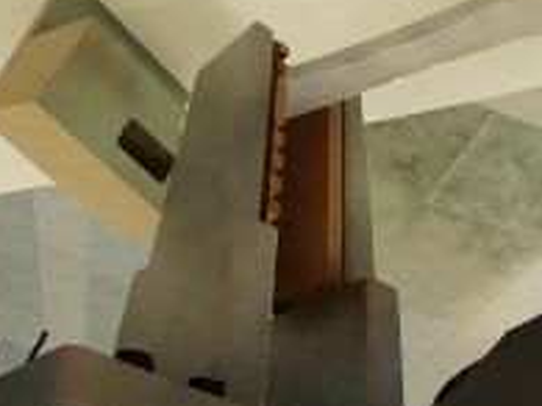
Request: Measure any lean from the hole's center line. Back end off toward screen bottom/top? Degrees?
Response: Toward screen top, 7°
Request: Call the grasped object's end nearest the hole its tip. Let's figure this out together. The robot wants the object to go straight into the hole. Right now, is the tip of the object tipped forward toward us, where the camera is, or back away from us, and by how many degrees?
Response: Back away from us, 9 degrees.
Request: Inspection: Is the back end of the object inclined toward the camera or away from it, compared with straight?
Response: The back end is inclined 9° toward the camera.
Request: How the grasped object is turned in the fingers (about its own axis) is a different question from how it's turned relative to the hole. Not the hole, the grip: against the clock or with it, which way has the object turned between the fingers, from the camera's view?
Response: against
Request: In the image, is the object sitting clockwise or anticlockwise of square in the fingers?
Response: anticlockwise
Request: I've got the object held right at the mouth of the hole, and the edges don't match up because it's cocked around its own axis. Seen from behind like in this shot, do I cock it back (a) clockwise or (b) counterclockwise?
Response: a
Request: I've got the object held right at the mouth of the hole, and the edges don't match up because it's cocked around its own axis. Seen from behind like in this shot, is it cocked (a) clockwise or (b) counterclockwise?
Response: b
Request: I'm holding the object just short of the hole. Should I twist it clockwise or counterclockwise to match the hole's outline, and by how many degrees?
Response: Clockwise, 18 degrees.
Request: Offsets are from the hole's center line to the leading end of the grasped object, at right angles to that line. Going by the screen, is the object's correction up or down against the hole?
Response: The correction is down on the screen.
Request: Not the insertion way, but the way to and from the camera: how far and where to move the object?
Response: 3.7 mm closer to the camera
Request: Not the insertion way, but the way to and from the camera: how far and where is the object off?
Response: 3.7 mm too far from the camera
